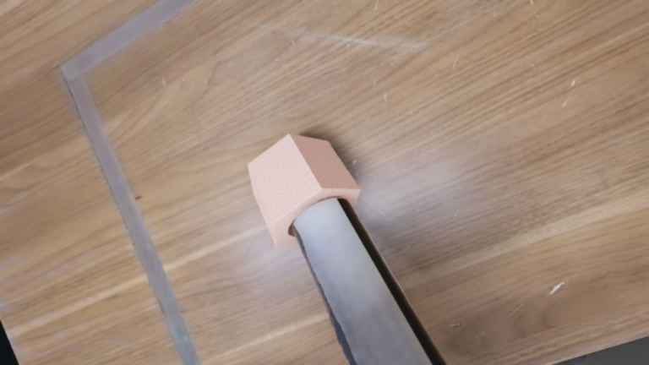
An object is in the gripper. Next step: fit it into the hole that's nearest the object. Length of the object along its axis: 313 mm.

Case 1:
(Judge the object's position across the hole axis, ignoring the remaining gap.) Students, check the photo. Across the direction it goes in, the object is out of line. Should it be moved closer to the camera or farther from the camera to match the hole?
Farther
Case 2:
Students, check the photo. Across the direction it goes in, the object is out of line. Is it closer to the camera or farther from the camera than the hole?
Closer
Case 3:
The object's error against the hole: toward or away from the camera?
Toward
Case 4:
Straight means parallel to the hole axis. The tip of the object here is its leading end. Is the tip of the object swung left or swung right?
It's swung right.
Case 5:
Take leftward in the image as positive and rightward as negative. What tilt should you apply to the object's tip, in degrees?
2°
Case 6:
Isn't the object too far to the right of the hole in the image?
Yes
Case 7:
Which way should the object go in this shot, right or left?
It should go left.
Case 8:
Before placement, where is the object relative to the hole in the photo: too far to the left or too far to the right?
It's too far to the right.
